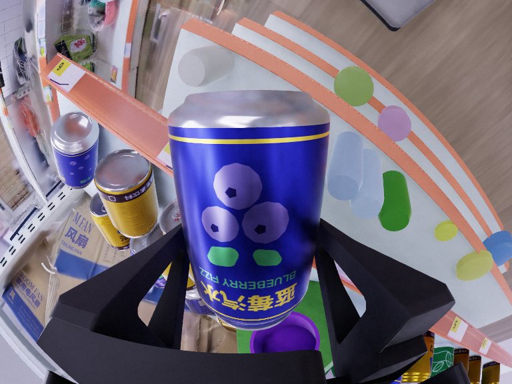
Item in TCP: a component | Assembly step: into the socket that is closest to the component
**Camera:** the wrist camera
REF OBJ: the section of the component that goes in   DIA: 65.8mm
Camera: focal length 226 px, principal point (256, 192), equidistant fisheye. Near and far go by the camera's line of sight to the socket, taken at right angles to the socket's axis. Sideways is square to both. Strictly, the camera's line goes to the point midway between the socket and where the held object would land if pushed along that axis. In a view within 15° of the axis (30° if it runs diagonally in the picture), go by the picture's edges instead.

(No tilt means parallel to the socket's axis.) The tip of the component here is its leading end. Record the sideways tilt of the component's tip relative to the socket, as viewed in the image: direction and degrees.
Left, 18°

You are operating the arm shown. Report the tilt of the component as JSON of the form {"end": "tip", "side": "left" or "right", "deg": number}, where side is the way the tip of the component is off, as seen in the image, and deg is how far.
{"end": "tip", "side": "left", "deg": 18}

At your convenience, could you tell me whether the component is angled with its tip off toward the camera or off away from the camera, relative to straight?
Toward

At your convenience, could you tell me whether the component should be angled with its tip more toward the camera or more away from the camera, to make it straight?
Away
